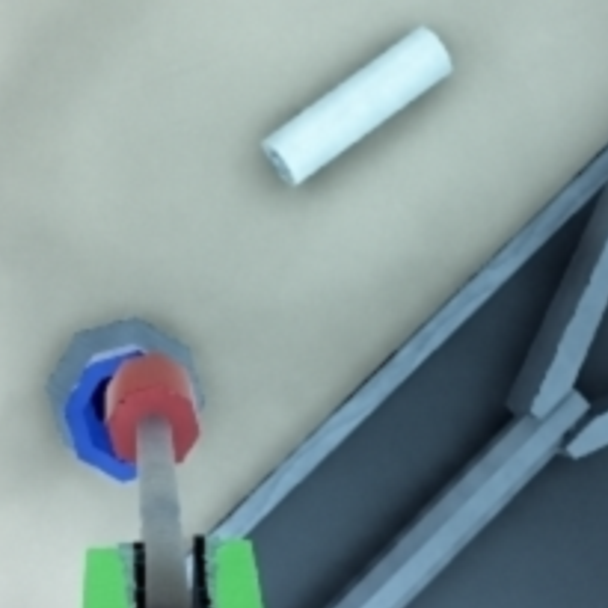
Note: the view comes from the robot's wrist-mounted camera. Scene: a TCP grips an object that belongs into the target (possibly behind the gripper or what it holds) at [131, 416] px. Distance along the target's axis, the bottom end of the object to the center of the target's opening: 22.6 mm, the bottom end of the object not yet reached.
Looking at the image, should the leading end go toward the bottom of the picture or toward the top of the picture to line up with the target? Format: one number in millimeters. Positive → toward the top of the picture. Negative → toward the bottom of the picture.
-7.2

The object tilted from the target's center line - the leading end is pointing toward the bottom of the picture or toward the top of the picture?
Up

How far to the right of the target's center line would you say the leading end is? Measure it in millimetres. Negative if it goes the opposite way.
+3.9

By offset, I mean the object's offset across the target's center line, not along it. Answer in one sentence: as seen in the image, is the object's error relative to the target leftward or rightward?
Its error is rightward.

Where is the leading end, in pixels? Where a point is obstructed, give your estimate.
(150, 392)

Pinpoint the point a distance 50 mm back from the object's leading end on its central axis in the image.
(158, 491)

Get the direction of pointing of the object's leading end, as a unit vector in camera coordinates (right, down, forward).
[-0.13, -0.33, 0.93]

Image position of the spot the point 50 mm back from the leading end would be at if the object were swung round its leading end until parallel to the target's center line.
(161, 410)

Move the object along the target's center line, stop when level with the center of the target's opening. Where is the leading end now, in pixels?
(147, 386)

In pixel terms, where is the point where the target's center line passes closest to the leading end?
(133, 425)

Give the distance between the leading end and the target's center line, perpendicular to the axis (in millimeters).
8.2 mm
